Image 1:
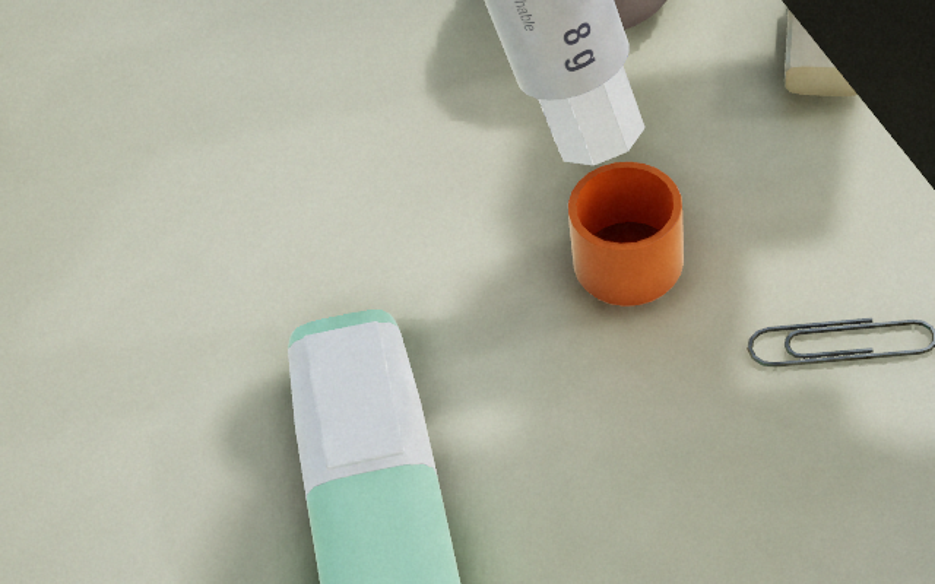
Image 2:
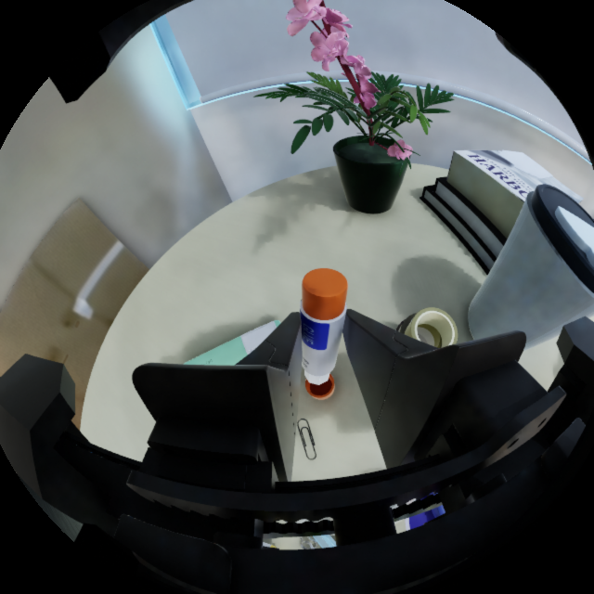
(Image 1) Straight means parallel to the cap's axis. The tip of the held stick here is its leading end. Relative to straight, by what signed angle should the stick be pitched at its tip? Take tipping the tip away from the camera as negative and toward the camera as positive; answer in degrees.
-11°

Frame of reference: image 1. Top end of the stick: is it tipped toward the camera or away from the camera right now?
away

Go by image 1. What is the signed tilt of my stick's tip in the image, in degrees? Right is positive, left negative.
13°

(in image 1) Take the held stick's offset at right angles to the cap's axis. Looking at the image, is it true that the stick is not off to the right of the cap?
Yes

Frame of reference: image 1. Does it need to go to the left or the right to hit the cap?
right

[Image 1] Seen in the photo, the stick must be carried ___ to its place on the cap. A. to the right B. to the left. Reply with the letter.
A

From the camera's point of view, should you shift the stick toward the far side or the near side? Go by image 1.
The near side
